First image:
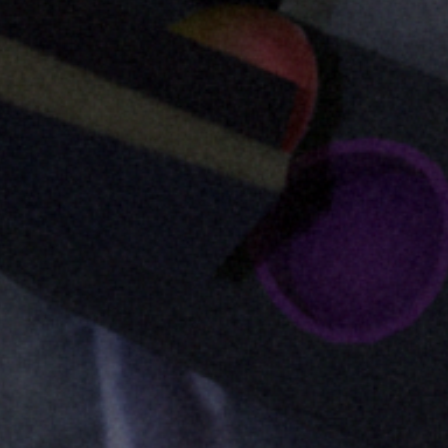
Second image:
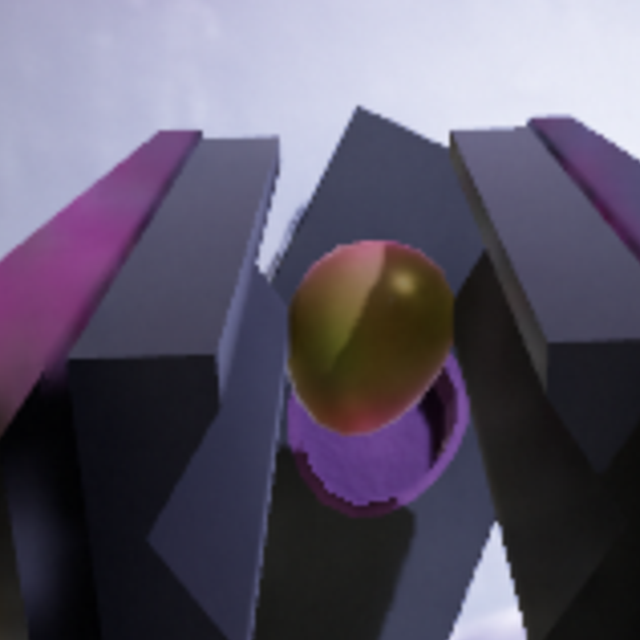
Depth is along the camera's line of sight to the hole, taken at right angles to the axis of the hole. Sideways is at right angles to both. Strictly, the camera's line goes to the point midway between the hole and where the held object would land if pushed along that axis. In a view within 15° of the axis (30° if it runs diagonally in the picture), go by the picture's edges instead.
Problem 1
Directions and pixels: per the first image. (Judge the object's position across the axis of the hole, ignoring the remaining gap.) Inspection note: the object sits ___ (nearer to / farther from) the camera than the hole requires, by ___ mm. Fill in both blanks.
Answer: Farther from, 3.2 mm

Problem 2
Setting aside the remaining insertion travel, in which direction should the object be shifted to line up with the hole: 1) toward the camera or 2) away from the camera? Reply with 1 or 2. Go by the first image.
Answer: 1

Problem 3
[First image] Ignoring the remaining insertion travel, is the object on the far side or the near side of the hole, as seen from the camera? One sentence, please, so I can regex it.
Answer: It is on the far side.

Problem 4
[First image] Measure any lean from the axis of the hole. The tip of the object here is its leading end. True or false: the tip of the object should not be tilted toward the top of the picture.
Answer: True

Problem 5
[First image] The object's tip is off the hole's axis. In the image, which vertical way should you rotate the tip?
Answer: Down

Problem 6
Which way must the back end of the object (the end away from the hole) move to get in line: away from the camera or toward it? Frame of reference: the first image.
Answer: Toward it

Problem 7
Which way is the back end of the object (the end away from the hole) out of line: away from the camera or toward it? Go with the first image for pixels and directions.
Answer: Away from the camera

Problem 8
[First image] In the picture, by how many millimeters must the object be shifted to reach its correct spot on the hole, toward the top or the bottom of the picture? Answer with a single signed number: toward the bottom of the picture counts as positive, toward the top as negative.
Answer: +4.7 mm

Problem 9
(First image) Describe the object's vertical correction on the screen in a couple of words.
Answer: Move it down
